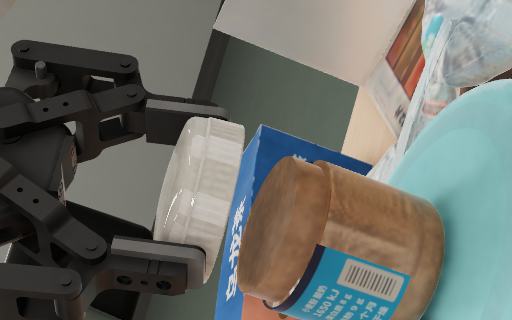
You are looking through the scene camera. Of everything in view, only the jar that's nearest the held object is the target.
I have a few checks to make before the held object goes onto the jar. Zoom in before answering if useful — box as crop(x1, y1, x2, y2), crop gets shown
crop(60, 30, 350, 320)
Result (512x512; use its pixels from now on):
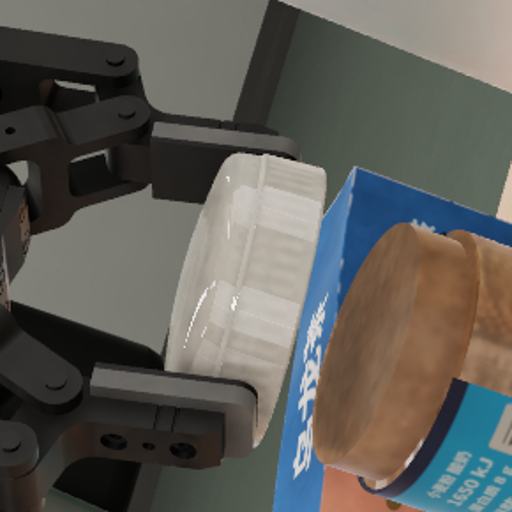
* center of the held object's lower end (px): (289, 307)
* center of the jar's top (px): (363, 342)
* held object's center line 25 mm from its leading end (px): (190, 283)
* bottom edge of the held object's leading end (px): (254, 447)
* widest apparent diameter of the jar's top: 256 px
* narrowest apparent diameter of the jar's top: 73 px
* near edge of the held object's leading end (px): (302, 314)
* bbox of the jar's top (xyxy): [311, 222, 419, 465]
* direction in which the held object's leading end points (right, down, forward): [0.96, 0.24, 0.11]
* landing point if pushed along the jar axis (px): (358, 331)
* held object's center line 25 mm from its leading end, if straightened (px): (194, 274)
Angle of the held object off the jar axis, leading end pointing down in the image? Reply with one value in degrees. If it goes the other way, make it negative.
-5
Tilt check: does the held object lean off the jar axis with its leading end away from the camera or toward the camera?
toward
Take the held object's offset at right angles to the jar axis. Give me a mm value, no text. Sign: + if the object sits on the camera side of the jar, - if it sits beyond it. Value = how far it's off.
-7.5
